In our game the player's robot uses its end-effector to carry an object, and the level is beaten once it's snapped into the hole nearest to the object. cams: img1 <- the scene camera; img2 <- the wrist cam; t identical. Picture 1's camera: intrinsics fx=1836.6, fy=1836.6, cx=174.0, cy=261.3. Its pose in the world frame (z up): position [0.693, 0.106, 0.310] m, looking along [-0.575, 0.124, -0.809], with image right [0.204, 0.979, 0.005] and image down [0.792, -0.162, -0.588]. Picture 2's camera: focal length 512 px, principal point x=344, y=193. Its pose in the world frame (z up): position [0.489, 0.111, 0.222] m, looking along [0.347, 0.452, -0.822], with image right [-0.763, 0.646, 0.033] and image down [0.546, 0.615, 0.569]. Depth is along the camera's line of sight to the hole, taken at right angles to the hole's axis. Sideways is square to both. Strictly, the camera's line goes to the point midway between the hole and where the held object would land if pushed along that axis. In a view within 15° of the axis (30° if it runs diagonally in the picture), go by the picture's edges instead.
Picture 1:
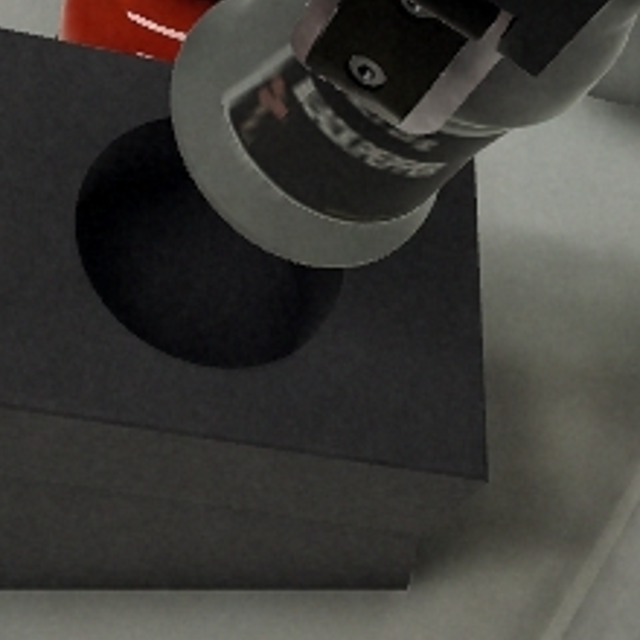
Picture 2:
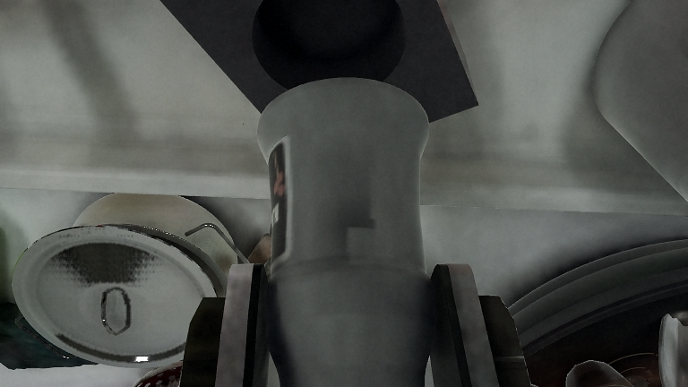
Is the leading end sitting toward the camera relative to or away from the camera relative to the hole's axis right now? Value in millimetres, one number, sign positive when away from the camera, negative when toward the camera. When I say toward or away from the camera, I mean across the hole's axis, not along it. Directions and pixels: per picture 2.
+2.3
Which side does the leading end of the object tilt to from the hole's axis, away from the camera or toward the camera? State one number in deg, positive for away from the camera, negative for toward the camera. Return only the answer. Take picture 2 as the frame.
-10
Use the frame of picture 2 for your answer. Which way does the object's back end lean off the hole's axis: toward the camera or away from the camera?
Away
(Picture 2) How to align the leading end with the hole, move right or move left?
Left
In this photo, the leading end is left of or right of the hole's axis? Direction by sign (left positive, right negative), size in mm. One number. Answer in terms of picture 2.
-2.8
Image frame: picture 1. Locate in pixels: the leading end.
x=304, y=128
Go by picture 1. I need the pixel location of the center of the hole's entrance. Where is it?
x=212, y=238
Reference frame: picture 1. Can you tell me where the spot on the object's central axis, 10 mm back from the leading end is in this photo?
x=338, y=100
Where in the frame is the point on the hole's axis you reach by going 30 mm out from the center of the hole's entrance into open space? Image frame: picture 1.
x=273, y=147
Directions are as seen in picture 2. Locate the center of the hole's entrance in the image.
x=329, y=42
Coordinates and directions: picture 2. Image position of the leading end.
x=342, y=131
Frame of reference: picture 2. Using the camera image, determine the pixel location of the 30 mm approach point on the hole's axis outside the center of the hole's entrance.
x=331, y=113
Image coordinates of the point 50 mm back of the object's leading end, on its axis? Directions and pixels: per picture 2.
x=350, y=324
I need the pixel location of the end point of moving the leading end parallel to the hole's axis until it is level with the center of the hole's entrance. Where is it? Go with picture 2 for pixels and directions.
x=339, y=48
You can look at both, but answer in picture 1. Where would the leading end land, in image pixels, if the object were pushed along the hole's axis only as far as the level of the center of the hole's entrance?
x=231, y=233
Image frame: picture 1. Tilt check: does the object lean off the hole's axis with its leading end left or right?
Left
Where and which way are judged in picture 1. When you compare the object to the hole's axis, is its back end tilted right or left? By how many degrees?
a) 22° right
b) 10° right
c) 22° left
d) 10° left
b
